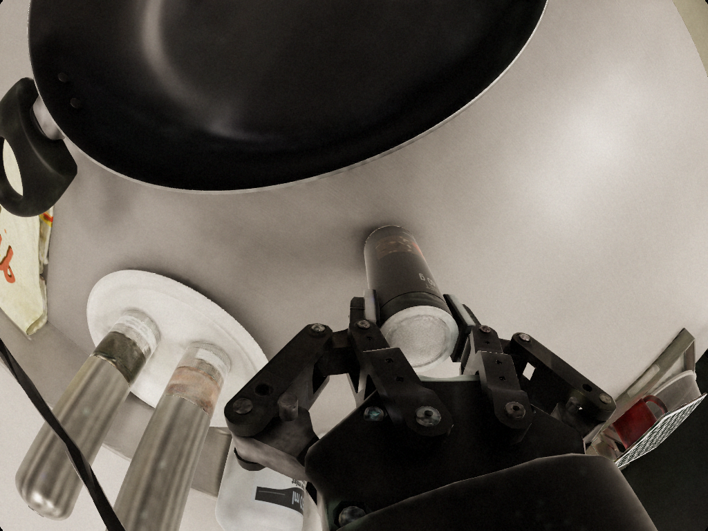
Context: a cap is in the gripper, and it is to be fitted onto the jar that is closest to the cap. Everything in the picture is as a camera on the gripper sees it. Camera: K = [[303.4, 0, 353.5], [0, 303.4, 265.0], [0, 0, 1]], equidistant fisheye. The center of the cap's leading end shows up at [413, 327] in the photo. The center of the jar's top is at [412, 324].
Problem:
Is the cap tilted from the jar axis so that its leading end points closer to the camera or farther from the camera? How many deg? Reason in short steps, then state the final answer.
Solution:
If it were straight, the cap would be seen about 42° from end-on
It's seen about 38° from end-on
Its rear end leans 42 - 38 = 4° closer to the camera, so its leading end points farther from the camera
So: Farther, 4 degrees
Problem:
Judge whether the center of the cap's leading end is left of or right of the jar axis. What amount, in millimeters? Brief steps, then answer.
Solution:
Leading end at [413, 327], jar at [412, 324]
Gap along the axis ≈ 2.2 mm
Pushed straight on, it lands at [412, 324]
Its miss has a component of 0.2 px left
Scale that way ≈ 1.97 px/mm
Offset = 0.2 / 1.97 = 0.1 mm
So: Left, 0.1 mm
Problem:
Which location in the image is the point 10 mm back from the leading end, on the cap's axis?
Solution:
[416, 339]
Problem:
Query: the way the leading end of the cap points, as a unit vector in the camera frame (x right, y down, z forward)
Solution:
[-0.01, -0.41, 0.91]
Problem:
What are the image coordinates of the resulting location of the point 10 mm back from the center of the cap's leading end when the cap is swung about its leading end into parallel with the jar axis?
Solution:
[416, 340]
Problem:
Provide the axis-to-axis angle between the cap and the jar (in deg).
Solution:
4 degrees
